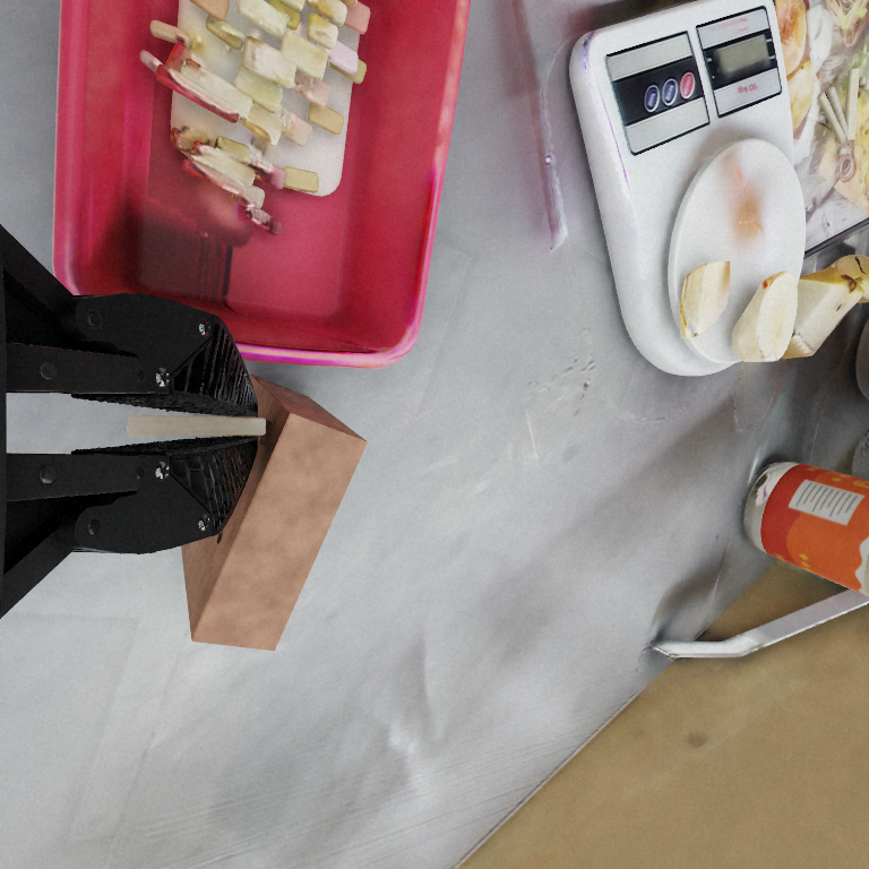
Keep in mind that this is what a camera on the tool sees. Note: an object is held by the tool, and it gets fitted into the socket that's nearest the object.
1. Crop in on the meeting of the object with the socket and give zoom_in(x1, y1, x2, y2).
zoom_in(180, 340, 300, 460)
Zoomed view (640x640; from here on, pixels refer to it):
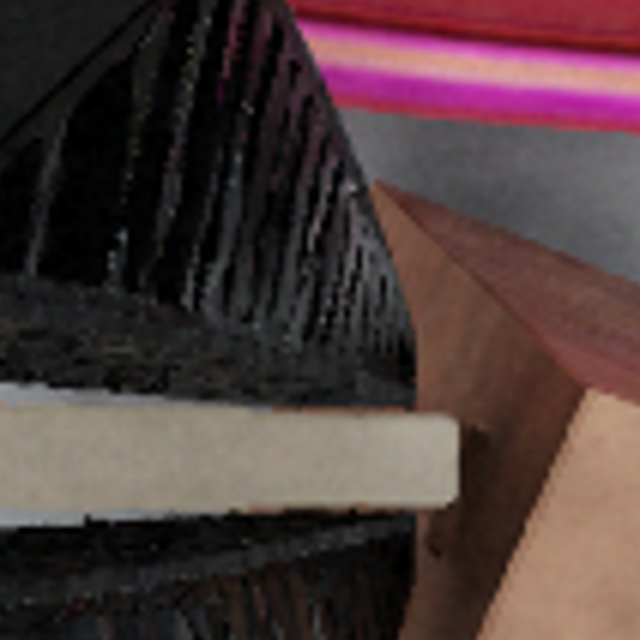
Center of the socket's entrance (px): (456, 488)
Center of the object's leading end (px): (453, 460)
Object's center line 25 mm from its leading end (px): (79, 457)
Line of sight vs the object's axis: 75°
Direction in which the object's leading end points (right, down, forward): [0.84, 0.00, 0.55]

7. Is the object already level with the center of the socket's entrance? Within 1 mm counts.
Yes
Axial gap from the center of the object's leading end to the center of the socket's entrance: 0.8 mm
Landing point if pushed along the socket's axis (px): (464, 464)

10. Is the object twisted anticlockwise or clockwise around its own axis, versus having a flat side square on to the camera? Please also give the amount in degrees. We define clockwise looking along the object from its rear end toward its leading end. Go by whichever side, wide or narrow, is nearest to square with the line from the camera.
Can't tell exactly from this view: probably between 19° clockwise and 10° anticlockwise. I'd look again from closer, or from another side.

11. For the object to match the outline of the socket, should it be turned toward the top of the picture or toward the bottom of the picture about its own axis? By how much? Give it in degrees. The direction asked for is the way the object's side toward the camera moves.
Can't tell exactly from this view: somewhere between 3° up and 27° down. I'd look again from closer, or from another side.

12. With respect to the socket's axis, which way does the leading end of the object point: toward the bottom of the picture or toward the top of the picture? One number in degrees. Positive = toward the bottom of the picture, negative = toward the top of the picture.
-19

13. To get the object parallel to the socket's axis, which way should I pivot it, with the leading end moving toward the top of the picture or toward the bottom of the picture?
Down

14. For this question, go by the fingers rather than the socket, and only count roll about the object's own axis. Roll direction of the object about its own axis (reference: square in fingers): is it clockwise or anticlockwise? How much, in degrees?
Unclear from this view: somewhere between 23° clockwise and 6° anticlockwise. I'd look again from closer, or from another side.
